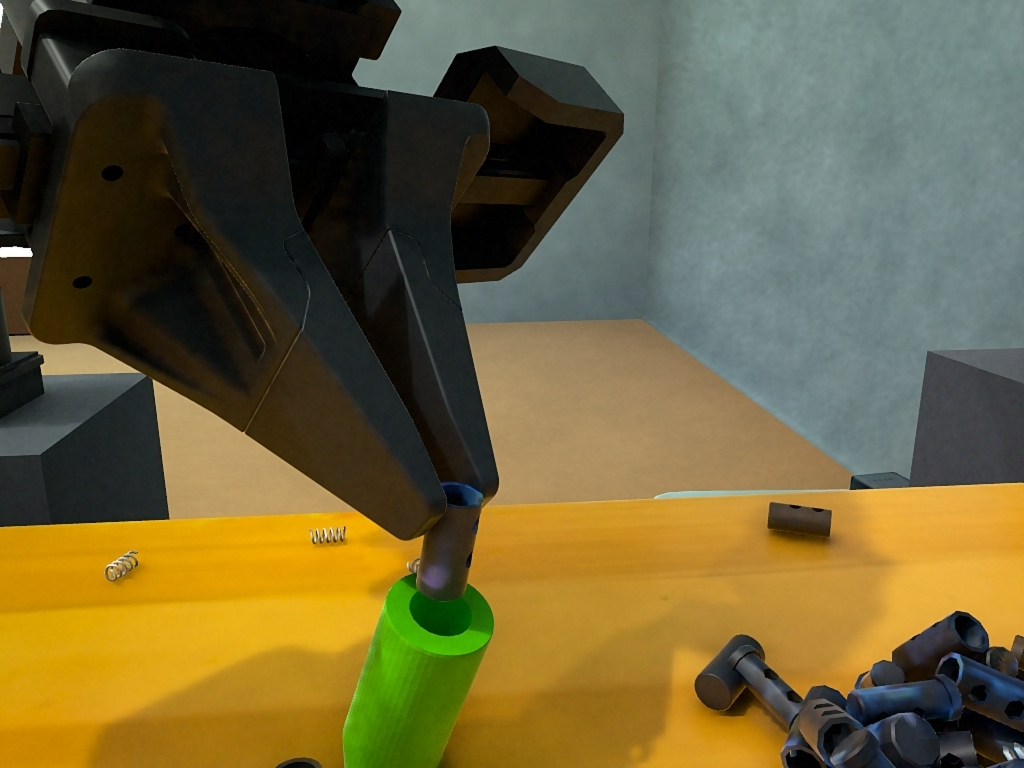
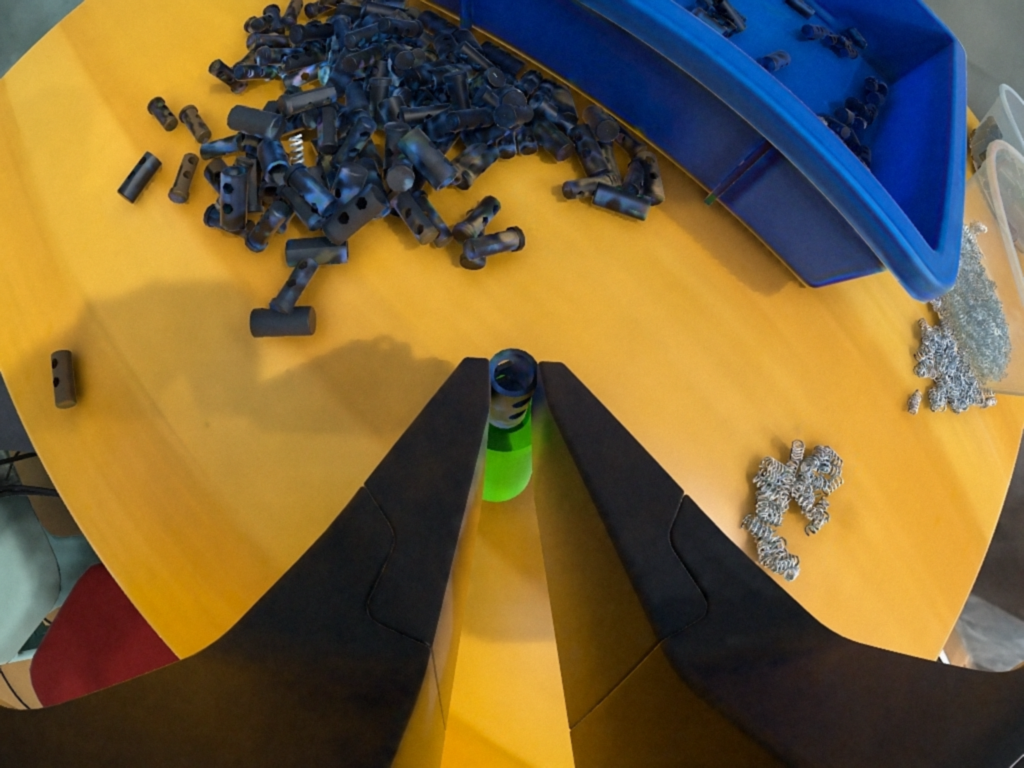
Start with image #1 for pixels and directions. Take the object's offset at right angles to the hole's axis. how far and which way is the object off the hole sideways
1.5 mm left

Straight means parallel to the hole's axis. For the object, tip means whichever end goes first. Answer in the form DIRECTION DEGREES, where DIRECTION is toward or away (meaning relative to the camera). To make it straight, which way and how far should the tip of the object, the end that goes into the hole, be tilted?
away 5

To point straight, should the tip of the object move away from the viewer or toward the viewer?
away

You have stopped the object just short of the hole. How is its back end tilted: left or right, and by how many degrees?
Left, 8°

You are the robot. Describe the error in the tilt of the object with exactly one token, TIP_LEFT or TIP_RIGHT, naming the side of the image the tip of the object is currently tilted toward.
TIP_RIGHT

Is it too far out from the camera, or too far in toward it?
Too far out from the camera, 1.2 mm.

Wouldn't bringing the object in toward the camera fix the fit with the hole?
Yes

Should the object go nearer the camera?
Yes
